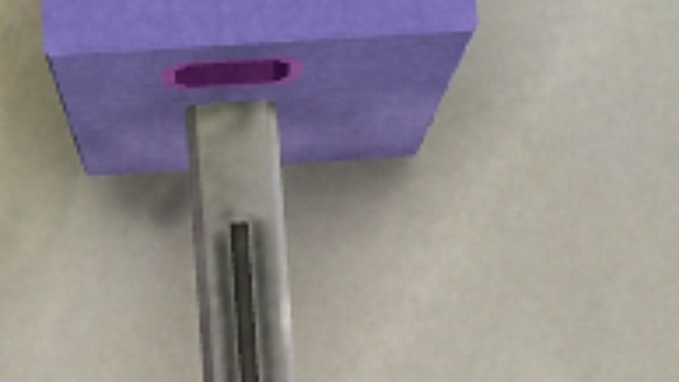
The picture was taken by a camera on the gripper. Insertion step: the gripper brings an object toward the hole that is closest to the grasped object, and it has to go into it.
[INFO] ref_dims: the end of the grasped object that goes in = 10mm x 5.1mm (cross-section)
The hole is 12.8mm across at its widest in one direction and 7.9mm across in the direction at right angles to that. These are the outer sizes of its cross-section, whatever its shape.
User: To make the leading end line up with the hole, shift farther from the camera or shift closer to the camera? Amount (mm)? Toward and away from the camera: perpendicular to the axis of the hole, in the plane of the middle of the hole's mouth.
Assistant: Farther, 2 mm
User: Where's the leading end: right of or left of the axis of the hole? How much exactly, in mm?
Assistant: Left, 1 mm
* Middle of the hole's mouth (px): [232, 73]
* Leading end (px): [230, 107]
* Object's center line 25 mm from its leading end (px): [245, 333]
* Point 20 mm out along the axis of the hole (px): [245, 250]
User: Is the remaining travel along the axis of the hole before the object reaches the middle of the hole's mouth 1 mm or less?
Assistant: No
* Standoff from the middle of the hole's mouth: 4 mm
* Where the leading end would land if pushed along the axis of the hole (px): [227, 68]
